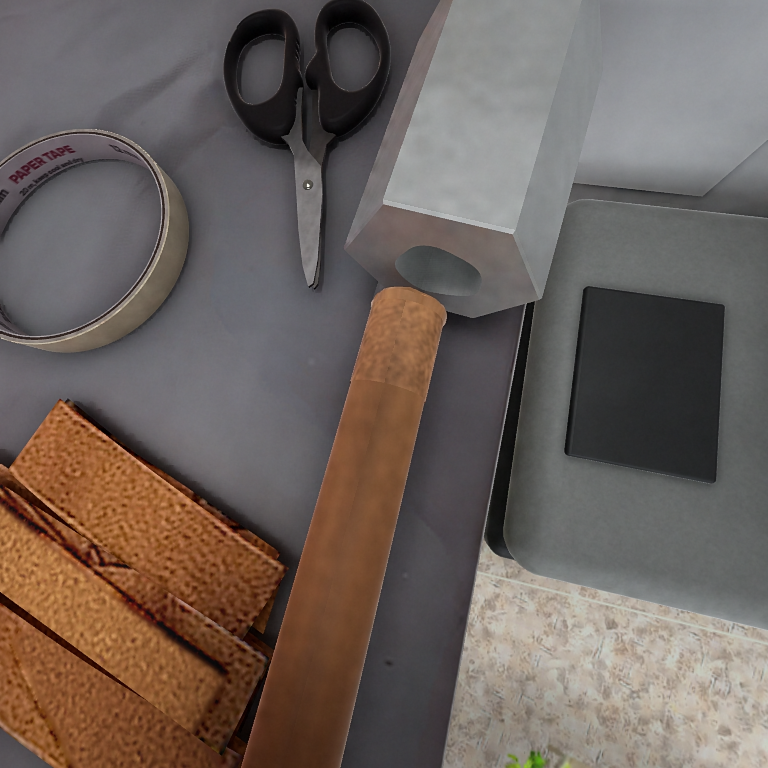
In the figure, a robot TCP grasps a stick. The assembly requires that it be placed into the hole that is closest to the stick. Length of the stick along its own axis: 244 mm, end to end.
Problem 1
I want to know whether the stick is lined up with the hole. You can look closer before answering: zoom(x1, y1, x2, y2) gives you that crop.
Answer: zoom(200, 200, 650, 650)
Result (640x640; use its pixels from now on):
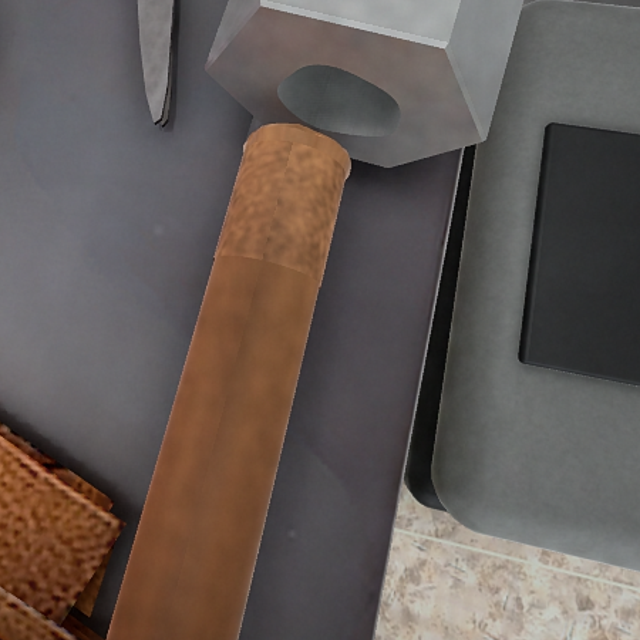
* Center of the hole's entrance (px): x=338, y=105
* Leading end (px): x=298, y=149
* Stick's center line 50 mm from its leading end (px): x=222, y=445
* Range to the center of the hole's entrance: 8.3 cm
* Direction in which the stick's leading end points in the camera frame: [0.25, -0.94, 0.23]
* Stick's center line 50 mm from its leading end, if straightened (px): x=206, y=434
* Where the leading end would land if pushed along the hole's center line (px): x=308, y=118
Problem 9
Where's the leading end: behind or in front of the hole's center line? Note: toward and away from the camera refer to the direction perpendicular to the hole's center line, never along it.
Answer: Behind
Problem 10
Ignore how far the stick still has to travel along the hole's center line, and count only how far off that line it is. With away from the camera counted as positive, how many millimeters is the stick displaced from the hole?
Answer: 7.8 mm
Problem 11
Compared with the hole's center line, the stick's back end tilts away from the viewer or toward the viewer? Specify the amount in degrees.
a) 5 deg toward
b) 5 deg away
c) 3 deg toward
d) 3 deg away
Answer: a
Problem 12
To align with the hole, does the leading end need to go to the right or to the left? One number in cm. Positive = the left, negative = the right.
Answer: -0.42
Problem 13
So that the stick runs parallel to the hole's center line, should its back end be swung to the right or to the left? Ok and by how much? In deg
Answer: Left, 3 deg
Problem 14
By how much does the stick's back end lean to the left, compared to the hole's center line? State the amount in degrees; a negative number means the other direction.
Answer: -3
